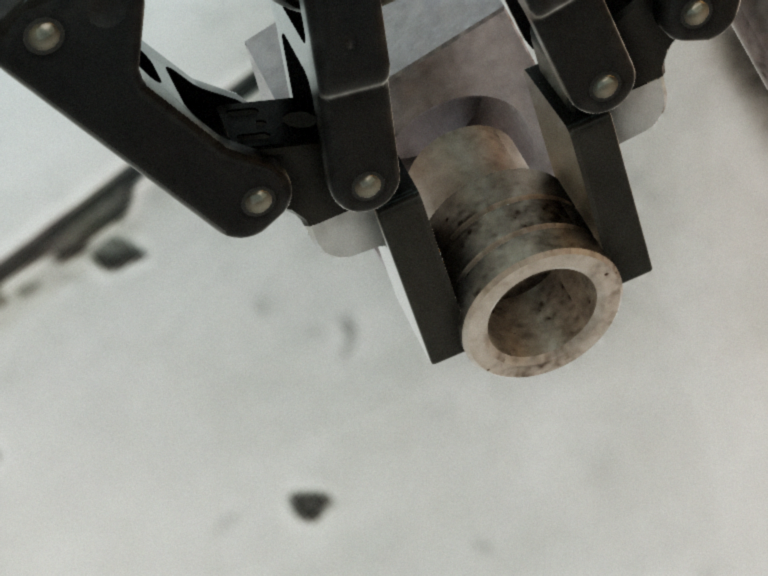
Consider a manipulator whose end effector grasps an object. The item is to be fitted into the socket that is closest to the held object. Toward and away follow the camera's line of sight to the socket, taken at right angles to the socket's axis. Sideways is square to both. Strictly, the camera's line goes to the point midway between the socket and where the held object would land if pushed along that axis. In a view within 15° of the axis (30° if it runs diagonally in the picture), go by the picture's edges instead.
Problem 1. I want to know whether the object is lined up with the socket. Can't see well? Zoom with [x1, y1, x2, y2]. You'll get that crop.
[190, 0, 610, 420]
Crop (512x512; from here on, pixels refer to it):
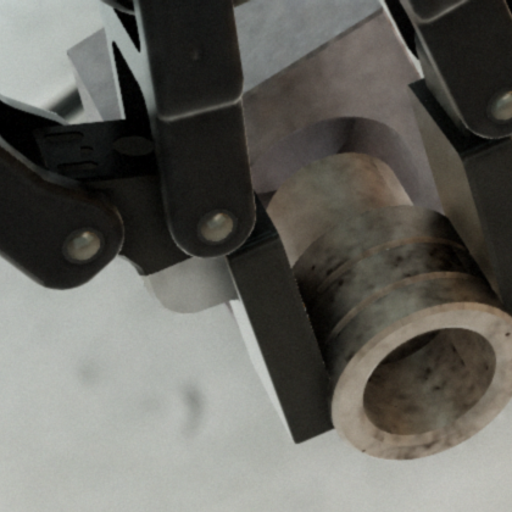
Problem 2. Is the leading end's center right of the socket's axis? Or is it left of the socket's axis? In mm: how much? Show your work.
Leading end at (330, 208), socket at (325, 201)
Gap along the axis ≈ 2.6 mm
Pushed straight in, it lands at (324, 199)
Its miss has a component of 0.1 px left
Scale that way ≈ 6.3 px/mm
Offset = 0.1 / 6.3 = 0.0 mm
So: 0.0 mm
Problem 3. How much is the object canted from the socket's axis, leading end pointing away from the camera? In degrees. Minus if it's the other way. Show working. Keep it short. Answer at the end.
Leading end at (330, 208)
30 mm back along its center line: (400, 331)
If it were straight, that would be at (401, 323)
The difference has a component of 6.8 px farther from the camera
At about 4.69 px/mm, that's 6.8 / 4.69 = 1.4 mm
Its rear end leans asin(1.4 / 30) = 3° that way, so its leading end points closer to the camera
So: -3
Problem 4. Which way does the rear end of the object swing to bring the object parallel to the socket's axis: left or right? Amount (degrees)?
Right, 1°
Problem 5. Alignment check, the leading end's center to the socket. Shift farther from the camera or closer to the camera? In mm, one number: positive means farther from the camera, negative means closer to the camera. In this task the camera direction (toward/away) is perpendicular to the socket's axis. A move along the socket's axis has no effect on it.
0.5
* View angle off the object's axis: 45°
